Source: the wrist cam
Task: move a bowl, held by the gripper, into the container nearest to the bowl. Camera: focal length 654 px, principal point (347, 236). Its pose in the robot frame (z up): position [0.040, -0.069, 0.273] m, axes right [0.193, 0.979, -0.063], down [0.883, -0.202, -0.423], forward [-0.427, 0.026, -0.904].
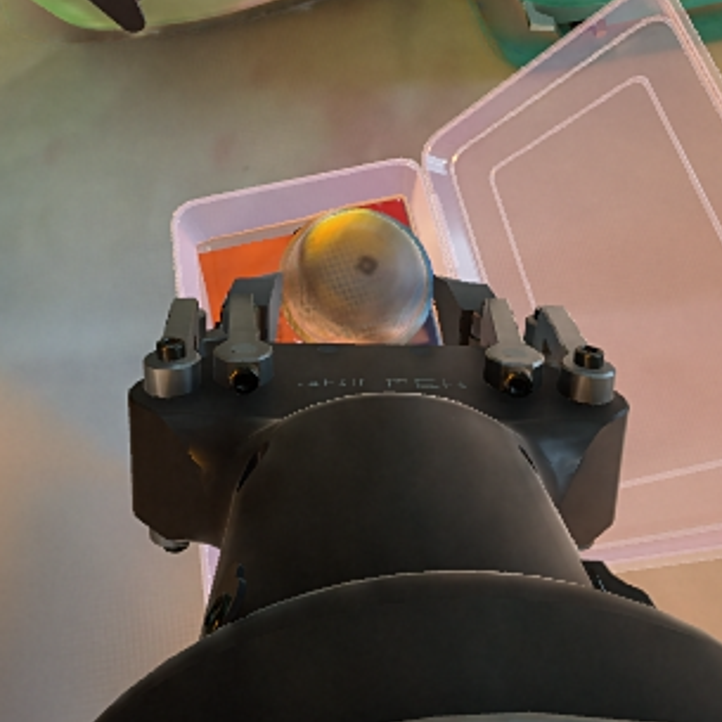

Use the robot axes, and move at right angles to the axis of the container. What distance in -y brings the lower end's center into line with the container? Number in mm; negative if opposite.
15.6
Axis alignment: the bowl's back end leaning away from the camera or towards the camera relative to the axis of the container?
towards
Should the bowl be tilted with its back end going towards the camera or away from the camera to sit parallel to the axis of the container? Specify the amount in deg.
away, 6°
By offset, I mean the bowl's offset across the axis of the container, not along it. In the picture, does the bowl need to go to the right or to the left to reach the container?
It needs to go to the left.
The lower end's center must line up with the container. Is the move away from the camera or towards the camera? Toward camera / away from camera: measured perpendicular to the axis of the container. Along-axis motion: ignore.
towards
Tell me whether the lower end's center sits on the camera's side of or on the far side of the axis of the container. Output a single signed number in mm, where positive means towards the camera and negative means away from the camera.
-22.8
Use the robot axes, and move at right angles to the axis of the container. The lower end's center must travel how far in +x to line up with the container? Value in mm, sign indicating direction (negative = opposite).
23.2
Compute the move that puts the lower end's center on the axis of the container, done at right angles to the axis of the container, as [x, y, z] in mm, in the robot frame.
[23.2, -15.6, 0.0]
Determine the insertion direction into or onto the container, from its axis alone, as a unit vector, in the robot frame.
[0.00, 0.00, -1.00]
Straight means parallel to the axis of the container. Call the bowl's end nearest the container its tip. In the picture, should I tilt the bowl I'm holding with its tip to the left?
No
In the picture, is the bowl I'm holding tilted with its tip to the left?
Yes
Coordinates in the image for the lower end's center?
(355, 281)
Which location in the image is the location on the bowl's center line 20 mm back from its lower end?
(358, 264)
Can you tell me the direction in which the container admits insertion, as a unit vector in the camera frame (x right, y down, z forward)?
[0.06, 0.42, 0.90]
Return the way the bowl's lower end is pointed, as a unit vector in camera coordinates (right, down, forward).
[-0.04, 0.34, 0.94]
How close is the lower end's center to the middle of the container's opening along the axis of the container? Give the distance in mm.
Can't tell exactly from this far: probably 3 to 28 mm. A closer look would help.
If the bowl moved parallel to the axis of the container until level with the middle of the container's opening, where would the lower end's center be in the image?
(357, 294)
